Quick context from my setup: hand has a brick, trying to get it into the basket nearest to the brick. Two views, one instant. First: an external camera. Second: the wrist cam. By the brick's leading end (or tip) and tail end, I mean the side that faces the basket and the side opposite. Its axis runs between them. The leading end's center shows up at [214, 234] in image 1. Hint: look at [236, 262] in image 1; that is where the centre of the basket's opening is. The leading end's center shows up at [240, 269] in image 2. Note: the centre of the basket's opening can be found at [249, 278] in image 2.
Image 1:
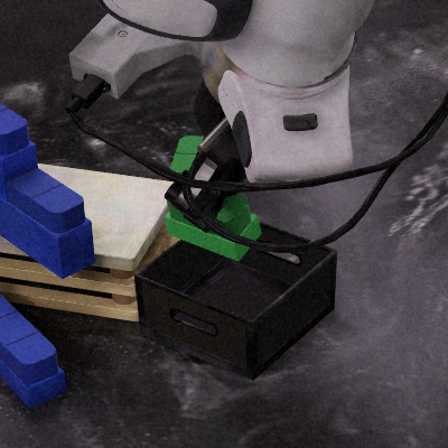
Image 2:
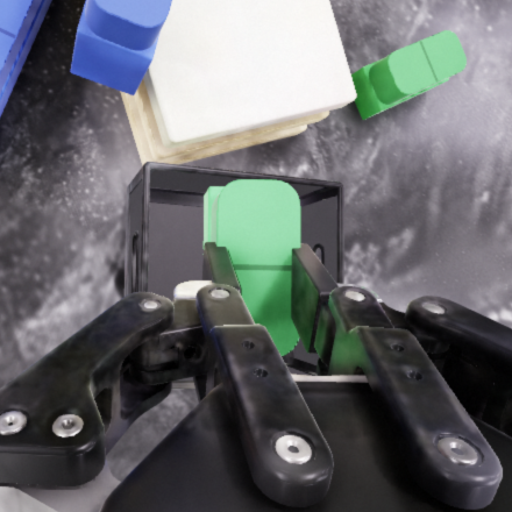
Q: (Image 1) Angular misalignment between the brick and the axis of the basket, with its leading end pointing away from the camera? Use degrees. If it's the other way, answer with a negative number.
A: 12

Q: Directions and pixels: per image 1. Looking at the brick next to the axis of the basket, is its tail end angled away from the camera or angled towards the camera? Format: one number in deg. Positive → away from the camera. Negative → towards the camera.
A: -12

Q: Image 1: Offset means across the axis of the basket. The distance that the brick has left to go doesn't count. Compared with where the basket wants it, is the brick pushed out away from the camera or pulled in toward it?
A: Pulled in
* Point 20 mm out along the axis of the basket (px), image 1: [235, 240]
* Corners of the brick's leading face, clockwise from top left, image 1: [192, 207], [262, 233], [238, 261], [168, 234]
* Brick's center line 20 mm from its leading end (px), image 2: [249, 268]
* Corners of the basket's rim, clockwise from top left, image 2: [150, 167], [340, 185], [340, 381], [143, 386]
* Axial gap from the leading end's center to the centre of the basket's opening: 0.0369 m
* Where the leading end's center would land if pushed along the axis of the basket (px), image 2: [209, 272]
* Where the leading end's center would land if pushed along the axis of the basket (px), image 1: [216, 275]

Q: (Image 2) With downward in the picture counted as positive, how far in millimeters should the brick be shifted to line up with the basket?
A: +4.3 mm
